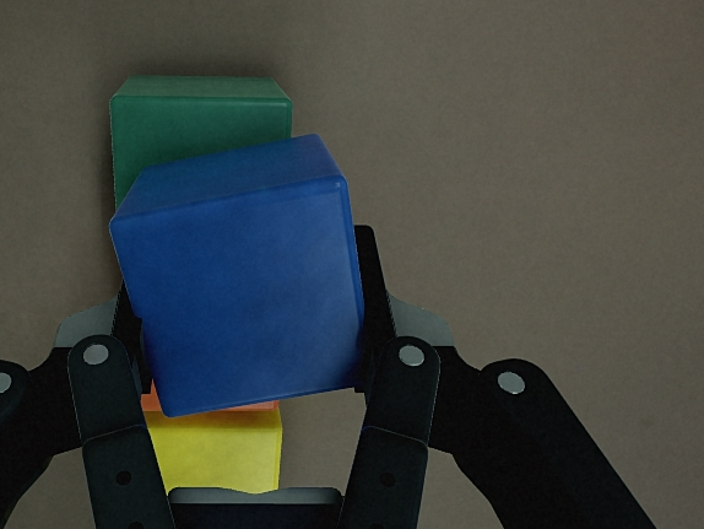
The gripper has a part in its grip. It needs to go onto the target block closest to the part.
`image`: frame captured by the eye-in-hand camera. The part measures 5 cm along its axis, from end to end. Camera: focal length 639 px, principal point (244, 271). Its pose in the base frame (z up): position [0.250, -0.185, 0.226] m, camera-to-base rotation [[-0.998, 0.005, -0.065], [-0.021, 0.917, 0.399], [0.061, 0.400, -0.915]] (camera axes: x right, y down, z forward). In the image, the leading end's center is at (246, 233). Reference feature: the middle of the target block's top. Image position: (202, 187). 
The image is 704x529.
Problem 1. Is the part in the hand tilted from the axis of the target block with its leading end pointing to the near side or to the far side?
Far side

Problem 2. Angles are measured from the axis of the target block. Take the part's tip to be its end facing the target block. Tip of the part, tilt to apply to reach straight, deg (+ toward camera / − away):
2°

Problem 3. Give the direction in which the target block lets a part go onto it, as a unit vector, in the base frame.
[0.00, 0.00, -1.00]

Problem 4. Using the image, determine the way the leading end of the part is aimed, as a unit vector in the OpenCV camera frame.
[0.00, -0.38, 0.92]

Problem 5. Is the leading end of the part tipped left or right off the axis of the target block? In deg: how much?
3° right

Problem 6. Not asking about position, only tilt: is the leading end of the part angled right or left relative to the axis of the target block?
Right

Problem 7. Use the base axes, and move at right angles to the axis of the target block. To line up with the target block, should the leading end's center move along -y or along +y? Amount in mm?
12.3 mm -y

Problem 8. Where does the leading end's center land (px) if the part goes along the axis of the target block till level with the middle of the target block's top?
(245, 228)

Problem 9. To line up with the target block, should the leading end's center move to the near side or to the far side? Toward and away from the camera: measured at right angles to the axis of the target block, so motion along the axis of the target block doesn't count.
Near side

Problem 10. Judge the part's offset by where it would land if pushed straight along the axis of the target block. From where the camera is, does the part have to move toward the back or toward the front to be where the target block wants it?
front

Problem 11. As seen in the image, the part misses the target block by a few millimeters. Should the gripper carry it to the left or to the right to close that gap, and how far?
To the left, 11.1 mm

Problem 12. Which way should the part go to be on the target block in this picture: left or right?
left

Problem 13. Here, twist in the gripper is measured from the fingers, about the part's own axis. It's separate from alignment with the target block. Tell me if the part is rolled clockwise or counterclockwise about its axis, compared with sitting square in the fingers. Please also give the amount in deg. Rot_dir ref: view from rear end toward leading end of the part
11° counterclockwise

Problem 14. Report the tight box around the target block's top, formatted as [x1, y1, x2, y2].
[108, 97, 293, 268]

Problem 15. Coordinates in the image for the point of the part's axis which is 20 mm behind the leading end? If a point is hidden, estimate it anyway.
(247, 258)

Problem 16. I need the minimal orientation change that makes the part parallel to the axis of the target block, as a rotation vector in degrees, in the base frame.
[-1, -3, 0]

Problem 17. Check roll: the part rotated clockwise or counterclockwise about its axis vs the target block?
Counterclockwise

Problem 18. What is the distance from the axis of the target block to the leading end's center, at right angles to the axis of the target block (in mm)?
17.6
